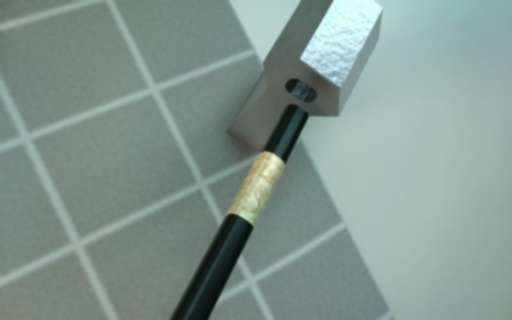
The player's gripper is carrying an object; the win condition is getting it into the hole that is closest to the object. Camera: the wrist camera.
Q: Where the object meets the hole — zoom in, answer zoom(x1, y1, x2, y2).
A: zoom(230, 50, 360, 180)
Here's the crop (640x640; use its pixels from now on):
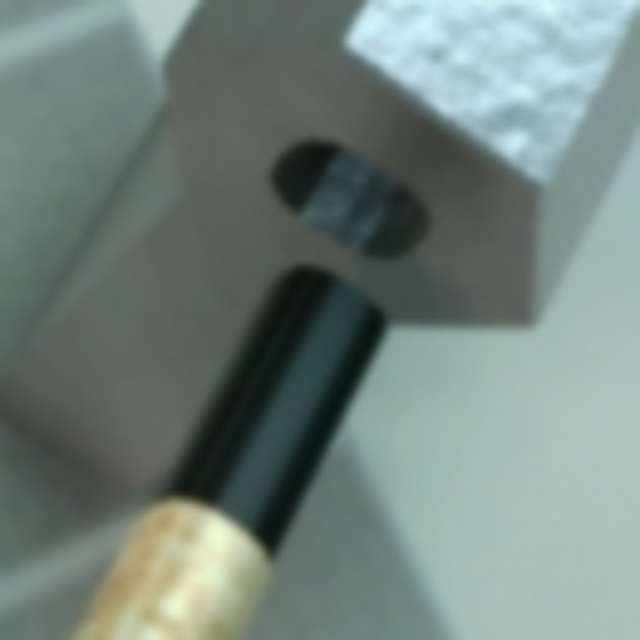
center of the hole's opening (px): (349, 201)
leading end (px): (329, 307)
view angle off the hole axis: 59 degrees
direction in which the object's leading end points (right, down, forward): [0.40, -0.74, 0.53]
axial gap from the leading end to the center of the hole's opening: 6 mm
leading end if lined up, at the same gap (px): (305, 279)
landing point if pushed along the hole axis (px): (372, 229)
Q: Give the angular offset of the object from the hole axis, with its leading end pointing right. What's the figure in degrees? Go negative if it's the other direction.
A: -1
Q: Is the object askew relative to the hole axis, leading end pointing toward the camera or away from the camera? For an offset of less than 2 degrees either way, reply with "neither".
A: away
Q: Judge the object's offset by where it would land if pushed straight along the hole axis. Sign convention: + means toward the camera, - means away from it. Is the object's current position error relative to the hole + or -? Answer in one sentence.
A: The error is -.
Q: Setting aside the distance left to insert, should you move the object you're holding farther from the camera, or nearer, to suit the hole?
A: Nearer
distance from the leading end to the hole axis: 2 mm
